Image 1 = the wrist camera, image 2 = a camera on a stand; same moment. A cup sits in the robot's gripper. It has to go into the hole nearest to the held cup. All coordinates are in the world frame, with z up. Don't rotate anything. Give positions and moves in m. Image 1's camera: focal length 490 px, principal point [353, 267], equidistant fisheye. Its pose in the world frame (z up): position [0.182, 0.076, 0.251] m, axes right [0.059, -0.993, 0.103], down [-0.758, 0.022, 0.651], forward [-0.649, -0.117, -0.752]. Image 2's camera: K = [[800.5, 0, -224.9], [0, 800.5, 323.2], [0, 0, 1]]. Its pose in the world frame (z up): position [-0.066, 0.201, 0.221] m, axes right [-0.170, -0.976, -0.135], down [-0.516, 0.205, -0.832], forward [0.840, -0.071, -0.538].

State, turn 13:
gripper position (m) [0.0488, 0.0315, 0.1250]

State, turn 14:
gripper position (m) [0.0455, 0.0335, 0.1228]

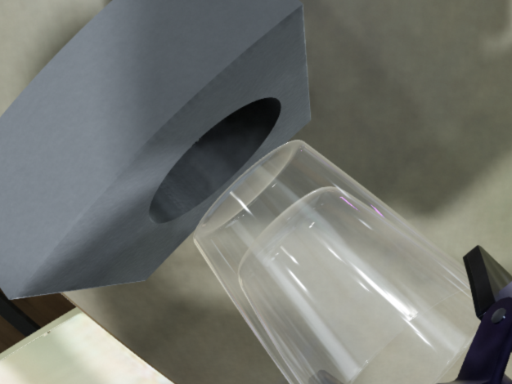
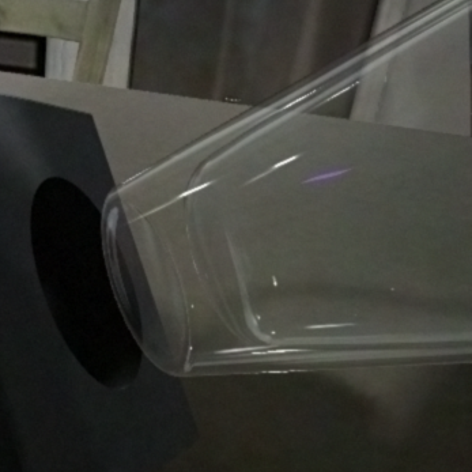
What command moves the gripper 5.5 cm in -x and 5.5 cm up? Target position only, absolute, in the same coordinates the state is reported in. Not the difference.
[-0.0095, 0.0335, 0.1778]
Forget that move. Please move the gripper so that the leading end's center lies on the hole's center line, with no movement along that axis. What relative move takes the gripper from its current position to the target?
[0.0022, 0.0009, 0.0036]
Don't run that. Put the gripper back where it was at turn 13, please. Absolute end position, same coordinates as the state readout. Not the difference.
[0.0488, 0.0315, 0.1250]
